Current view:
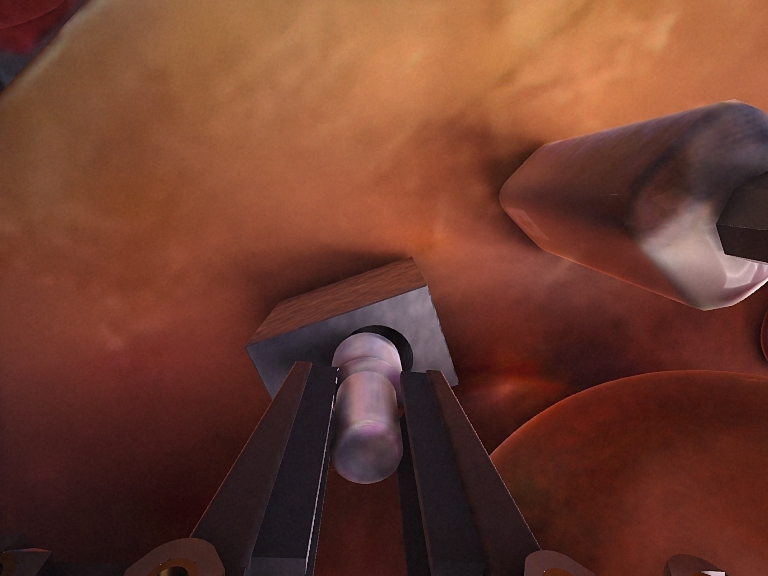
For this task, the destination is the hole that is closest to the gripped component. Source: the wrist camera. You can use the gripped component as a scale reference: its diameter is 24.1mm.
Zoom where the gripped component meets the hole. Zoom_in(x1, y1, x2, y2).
zoom_in(240, 280, 470, 510)
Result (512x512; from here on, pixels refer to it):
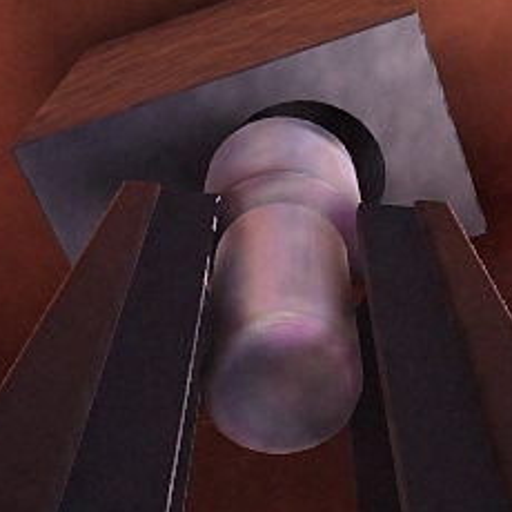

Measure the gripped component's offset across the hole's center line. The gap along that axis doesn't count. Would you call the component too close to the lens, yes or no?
No

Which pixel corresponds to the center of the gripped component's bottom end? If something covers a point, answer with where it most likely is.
[281, 183]

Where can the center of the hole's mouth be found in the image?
[302, 178]

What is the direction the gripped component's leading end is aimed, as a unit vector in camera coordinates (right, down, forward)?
[-0.05, -0.27, 0.96]

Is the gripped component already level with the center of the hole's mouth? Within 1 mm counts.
yes

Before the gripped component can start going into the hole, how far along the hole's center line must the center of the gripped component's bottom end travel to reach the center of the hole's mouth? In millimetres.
0.4 mm

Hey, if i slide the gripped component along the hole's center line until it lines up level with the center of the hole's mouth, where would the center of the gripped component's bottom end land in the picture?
[281, 181]
